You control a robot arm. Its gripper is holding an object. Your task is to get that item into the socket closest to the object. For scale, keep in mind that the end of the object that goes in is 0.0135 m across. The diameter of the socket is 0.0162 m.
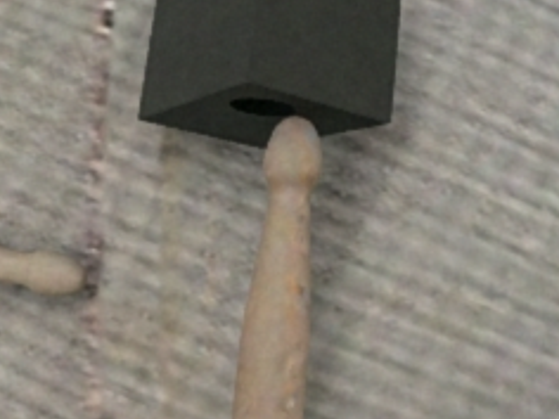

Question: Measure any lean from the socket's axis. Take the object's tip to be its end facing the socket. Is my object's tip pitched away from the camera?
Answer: Yes.
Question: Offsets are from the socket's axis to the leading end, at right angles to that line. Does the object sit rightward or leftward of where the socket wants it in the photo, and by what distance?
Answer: Rightward, 8.3 mm
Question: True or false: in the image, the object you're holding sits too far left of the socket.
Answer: False
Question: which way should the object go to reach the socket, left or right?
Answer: left
